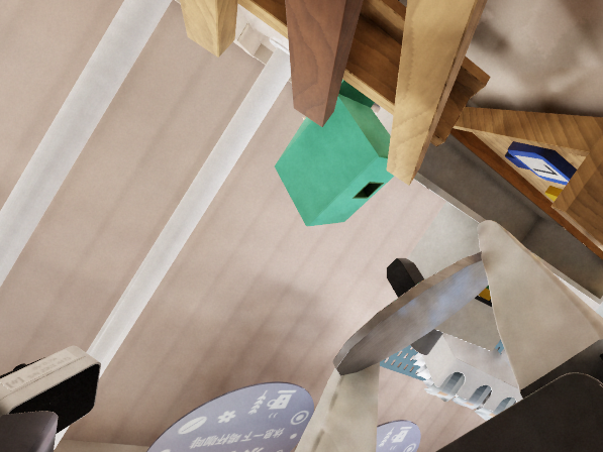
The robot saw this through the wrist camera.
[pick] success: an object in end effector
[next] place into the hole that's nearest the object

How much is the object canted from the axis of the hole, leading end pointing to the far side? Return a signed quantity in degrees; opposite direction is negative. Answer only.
13
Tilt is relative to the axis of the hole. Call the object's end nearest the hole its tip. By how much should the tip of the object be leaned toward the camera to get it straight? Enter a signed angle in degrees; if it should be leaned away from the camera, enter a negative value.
13°
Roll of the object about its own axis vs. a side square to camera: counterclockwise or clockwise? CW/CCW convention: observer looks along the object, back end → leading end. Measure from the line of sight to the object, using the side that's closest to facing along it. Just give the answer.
Counterclockwise
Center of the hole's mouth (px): [368, 190]
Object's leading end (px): [396, 262]
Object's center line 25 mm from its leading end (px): [427, 314]
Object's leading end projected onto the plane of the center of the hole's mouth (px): [356, 197]
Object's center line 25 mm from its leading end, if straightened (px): [428, 314]
